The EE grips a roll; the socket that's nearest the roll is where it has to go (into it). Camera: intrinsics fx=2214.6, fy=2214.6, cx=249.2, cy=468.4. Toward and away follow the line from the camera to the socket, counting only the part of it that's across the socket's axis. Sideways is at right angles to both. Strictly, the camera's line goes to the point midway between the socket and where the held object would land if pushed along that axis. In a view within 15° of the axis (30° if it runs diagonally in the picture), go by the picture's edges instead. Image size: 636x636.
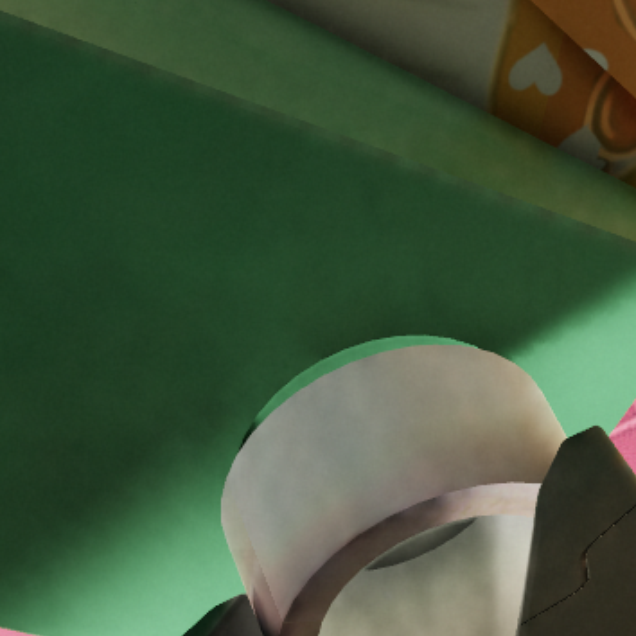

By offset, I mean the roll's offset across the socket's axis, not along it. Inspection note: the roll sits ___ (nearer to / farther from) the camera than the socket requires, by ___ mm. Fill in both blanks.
Nearer to, 19 mm
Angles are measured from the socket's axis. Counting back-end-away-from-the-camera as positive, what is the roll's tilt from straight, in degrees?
6.6 degrees
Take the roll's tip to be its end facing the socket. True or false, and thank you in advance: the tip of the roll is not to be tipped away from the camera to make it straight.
False
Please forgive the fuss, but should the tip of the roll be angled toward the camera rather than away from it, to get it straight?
No
